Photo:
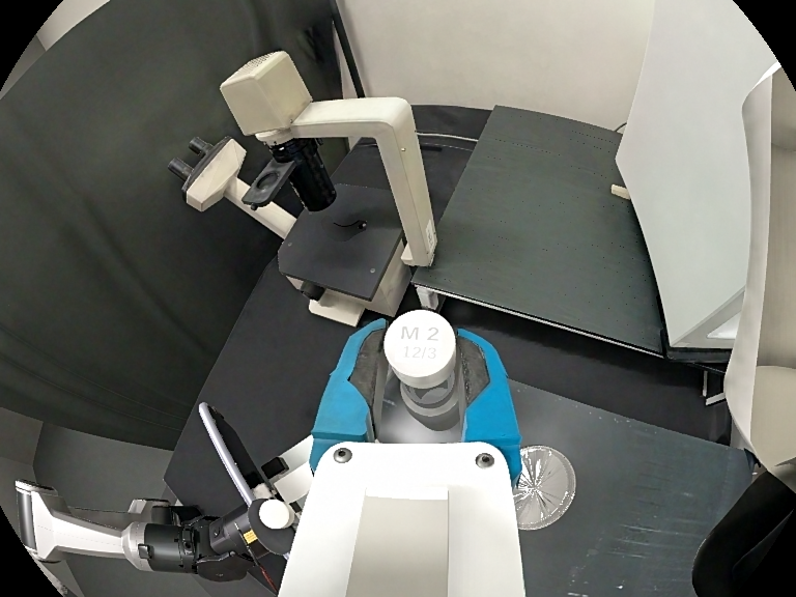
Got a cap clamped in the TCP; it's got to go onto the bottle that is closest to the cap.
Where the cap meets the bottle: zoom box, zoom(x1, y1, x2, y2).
zoom(330, 310, 480, 460)
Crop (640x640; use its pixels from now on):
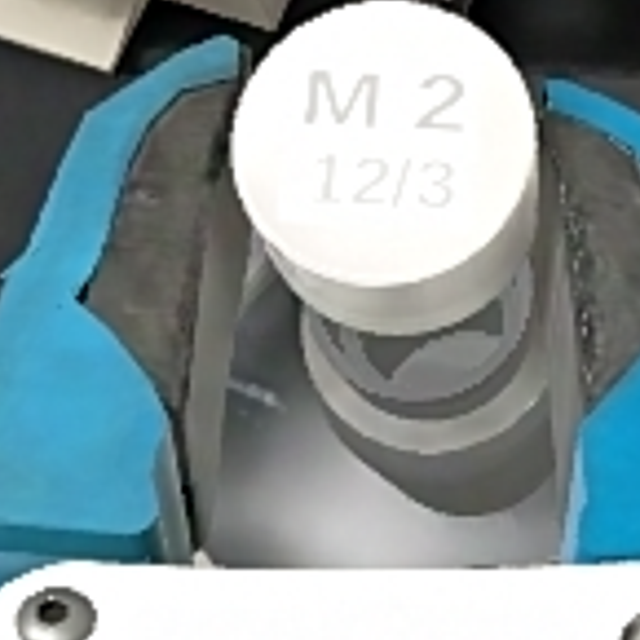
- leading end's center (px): [400, 197]
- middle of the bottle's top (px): [416, 287]
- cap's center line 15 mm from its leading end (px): [390, 165]
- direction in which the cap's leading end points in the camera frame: [0.17, 0.46, 0.87]
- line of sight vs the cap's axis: 17.9 degrees
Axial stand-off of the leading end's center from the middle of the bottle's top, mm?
Unclear from nearly end-on: probably 7 to 28 mm. A look from the side would help.
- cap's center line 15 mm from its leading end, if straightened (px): [388, 165]
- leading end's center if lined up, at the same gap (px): [410, 272]
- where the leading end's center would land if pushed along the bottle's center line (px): [406, 216]
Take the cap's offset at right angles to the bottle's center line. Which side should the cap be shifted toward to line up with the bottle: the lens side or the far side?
the lens side
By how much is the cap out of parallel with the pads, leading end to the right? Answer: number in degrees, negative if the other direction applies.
2.2
